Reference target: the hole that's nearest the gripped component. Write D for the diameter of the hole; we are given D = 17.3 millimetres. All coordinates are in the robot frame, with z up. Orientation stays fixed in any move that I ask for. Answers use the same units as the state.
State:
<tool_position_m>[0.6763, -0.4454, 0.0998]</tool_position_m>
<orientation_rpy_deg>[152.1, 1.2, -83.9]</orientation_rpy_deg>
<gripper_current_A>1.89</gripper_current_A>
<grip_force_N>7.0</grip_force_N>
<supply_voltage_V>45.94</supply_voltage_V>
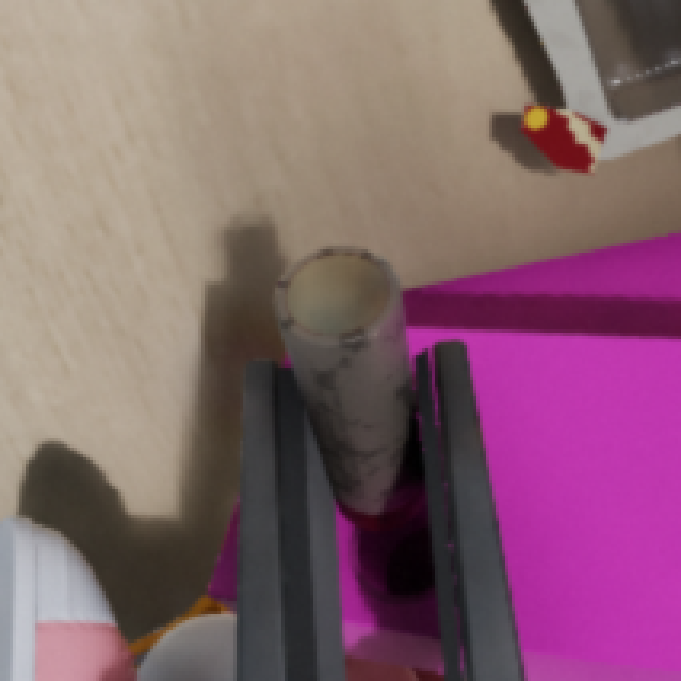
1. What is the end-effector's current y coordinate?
-0.4454 m
